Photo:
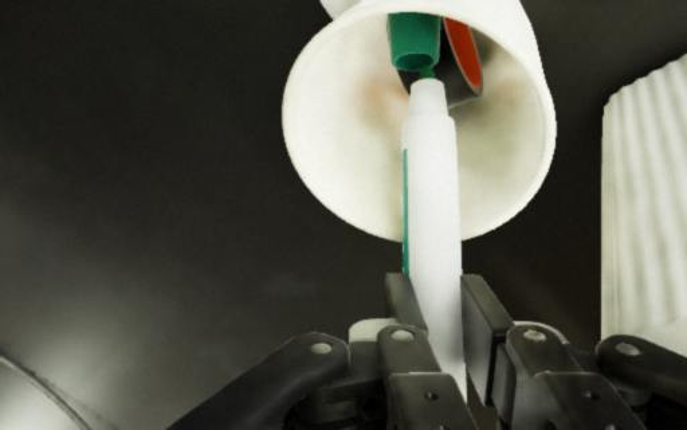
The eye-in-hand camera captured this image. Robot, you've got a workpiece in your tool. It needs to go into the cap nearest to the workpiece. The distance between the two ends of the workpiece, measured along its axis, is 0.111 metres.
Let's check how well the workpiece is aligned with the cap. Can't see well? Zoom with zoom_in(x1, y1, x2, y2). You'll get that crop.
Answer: zoom_in(290, 0, 490, 200)
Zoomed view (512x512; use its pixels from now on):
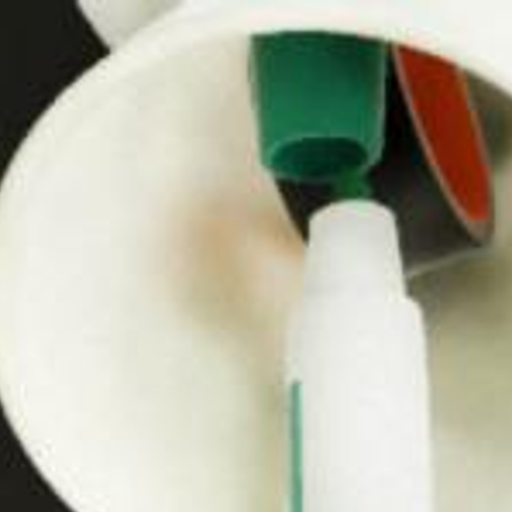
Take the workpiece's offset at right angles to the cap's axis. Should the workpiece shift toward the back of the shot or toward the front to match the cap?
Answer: Toward the back
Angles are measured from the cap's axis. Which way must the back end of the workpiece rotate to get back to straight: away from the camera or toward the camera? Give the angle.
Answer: Away from the camera, 6°
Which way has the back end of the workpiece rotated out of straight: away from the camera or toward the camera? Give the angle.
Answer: Toward the camera, 6°
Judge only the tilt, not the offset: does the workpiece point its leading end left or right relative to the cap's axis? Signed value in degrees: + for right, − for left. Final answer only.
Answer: -1
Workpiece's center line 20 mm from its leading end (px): (354,309)
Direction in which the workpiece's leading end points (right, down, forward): [0.02, -0.96, 0.27]
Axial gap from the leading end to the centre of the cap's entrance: 3.6 mm
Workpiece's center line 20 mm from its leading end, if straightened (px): (350,316)
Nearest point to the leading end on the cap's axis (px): (319,182)
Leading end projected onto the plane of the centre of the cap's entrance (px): (350,147)
